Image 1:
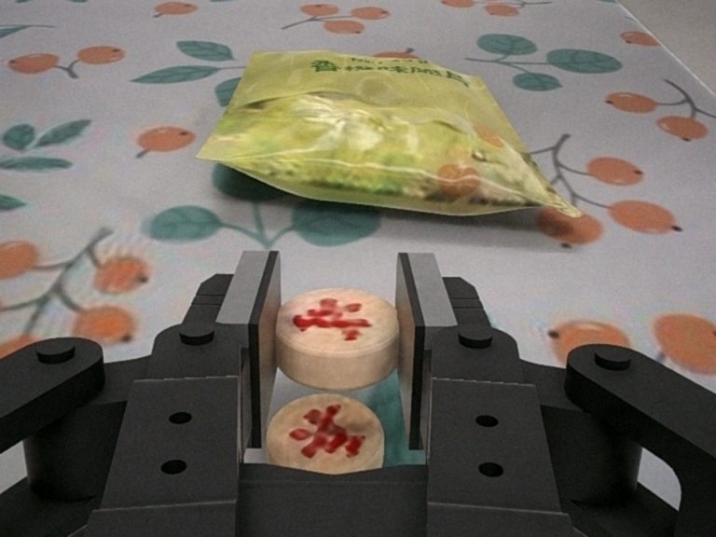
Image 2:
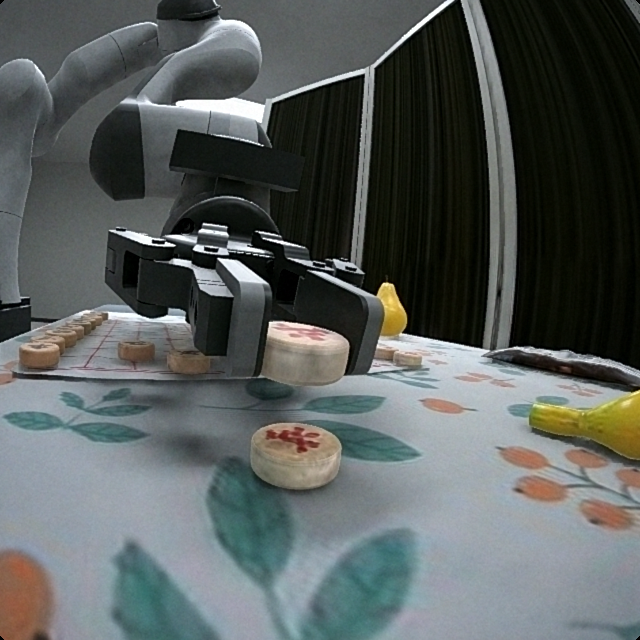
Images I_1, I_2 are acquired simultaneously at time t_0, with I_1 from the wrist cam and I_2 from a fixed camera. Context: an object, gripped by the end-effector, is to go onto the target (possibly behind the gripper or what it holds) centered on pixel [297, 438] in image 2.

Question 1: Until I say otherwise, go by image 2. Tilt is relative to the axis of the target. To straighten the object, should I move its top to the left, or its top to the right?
Top to the left

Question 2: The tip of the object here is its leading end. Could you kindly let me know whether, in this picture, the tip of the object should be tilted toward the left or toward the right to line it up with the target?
The tip should be tilted toward the right.

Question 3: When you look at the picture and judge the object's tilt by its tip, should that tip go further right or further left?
The tip should go further right.

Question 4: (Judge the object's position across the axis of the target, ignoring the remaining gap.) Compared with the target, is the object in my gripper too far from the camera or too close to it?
It's too close to the camera.

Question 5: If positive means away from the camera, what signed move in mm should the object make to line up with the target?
+1.1 mm

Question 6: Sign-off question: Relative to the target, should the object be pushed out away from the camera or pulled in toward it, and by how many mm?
Out away from the camera, 1.1 mm

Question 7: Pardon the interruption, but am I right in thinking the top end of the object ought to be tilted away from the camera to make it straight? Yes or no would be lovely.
Yes

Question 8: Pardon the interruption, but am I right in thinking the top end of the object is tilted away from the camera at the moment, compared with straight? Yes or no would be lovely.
No

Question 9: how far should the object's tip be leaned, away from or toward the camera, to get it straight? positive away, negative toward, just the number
-6.6°

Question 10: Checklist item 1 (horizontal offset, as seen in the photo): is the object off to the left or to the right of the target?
Left
